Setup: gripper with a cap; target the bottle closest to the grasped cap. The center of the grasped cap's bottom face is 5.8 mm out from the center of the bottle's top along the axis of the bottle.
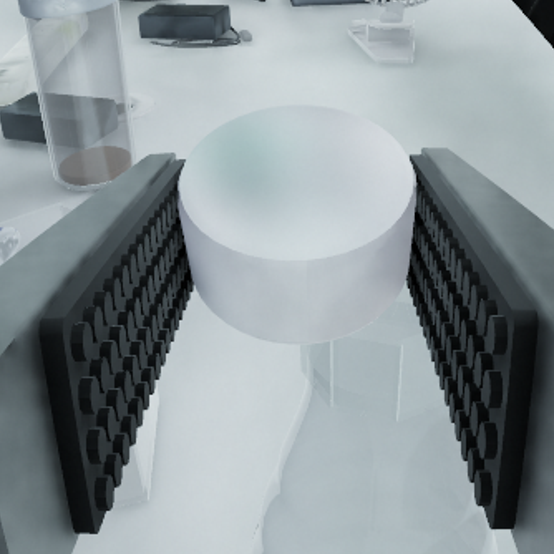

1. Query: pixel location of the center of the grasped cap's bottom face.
(299, 263)
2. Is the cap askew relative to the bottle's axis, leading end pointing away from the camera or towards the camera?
away
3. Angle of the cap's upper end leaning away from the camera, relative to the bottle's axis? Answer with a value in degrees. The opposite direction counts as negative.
-16
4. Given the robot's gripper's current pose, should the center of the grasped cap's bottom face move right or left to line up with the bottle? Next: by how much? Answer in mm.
right, 13.5 mm
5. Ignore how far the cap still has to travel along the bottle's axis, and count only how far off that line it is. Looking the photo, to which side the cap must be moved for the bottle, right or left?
Right
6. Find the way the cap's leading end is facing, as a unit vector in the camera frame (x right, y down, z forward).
[0.03, 0.50, 0.87]
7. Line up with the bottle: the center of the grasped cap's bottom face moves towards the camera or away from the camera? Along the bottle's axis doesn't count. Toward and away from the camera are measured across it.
away
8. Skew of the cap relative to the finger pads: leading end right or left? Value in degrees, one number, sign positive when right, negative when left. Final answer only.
0
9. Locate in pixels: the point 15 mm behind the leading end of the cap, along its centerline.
(297, 192)
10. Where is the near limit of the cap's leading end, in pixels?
(295, 349)
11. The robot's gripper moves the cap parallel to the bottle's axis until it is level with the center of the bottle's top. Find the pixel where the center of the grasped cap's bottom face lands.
(300, 294)
